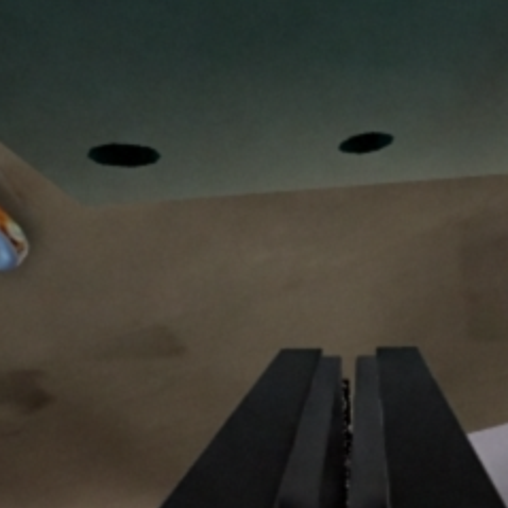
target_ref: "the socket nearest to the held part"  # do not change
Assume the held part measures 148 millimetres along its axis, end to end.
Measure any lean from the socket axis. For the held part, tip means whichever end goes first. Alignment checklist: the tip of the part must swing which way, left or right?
left

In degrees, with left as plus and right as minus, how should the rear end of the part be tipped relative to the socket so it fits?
-7°

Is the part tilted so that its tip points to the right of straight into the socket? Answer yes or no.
yes

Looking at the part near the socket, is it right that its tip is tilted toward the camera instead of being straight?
Yes

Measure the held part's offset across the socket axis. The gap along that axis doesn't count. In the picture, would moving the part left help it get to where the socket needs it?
No

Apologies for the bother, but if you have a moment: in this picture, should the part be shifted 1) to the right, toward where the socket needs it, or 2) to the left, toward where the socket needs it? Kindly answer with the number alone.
1
